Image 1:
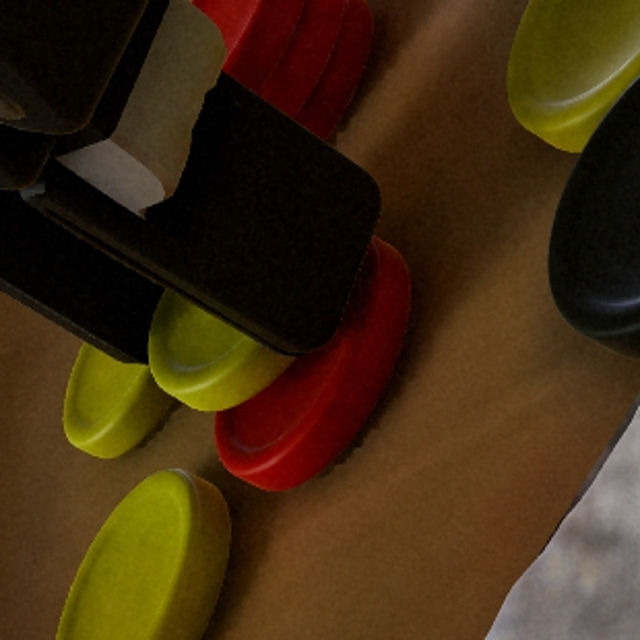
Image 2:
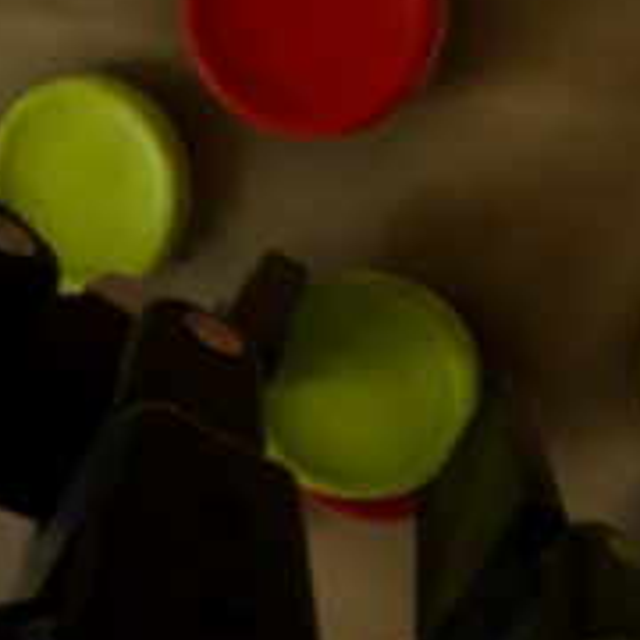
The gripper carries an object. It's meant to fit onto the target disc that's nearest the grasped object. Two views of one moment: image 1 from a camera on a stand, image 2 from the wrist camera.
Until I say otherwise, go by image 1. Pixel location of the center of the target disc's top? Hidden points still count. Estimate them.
(289, 347)

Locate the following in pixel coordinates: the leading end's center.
(267, 295)

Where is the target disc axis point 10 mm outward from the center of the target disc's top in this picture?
(217, 308)

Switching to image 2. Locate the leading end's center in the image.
(363, 381)

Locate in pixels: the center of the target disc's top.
(377, 428)

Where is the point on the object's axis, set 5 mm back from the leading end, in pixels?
(362, 395)

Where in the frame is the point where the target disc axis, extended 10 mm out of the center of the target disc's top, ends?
(368, 459)

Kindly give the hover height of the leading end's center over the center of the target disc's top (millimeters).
2 mm

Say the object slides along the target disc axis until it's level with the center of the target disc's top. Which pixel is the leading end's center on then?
(365, 374)

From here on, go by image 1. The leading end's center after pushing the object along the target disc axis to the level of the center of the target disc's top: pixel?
(284, 304)

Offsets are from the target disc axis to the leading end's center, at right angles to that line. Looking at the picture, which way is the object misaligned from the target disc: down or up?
Up

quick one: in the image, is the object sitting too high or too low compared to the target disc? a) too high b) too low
a

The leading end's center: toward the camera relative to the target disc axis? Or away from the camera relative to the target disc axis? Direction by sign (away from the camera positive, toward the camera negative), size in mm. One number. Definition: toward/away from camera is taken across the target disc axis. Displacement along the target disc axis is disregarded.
7

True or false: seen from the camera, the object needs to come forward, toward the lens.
True

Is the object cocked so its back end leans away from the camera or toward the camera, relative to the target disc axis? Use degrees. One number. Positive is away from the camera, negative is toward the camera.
-5

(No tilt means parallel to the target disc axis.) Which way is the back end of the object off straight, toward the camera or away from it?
Toward the camera, by 5°.

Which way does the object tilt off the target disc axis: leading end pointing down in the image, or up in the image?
Down
